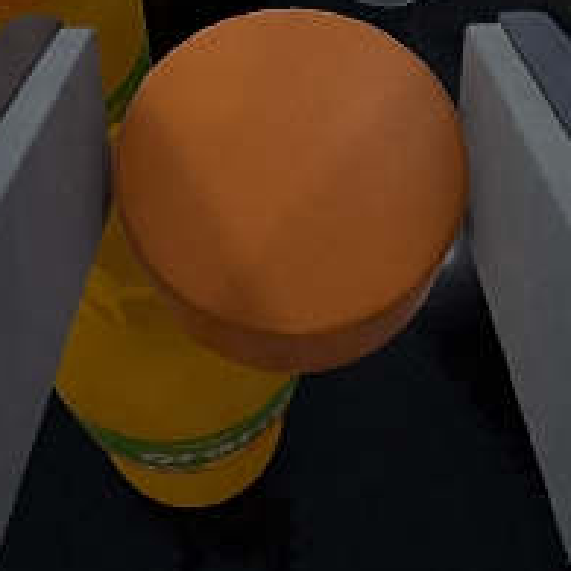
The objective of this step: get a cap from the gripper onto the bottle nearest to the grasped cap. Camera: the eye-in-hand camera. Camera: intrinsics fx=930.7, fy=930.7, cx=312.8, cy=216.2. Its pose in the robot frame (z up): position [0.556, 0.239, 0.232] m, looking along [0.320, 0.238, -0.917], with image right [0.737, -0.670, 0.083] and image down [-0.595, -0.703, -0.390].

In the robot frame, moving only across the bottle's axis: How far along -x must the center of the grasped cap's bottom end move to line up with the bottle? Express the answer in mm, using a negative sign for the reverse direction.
4.9
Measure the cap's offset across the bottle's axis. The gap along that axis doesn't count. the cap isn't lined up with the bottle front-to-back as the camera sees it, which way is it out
forward, toward the camera
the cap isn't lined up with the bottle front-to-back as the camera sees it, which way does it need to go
back, away from the camera
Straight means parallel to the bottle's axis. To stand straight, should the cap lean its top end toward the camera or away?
away
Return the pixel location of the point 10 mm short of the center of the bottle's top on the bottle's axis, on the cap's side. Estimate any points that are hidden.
(150, 172)
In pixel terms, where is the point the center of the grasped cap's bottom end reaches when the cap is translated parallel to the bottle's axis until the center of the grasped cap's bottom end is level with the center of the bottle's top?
(281, 287)
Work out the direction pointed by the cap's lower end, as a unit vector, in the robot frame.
[0.10, 0.02, -0.99]
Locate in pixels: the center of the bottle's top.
(156, 205)
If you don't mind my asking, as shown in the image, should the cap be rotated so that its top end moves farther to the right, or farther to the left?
Its top end should move 4° farther to the right.
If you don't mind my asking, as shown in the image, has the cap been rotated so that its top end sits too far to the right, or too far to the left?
Its top end sits 4° too far to the left.
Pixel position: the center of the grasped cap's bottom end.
(292, 222)
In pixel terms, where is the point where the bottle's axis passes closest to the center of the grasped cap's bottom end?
(142, 125)
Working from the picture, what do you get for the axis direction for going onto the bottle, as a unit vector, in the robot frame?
[0.00, 0.00, -1.00]
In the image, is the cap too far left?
No
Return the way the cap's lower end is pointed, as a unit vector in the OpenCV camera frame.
[-0.02, 0.32, 0.95]
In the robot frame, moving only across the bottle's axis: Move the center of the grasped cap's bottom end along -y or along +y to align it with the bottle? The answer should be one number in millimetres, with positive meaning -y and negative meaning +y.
-19.2
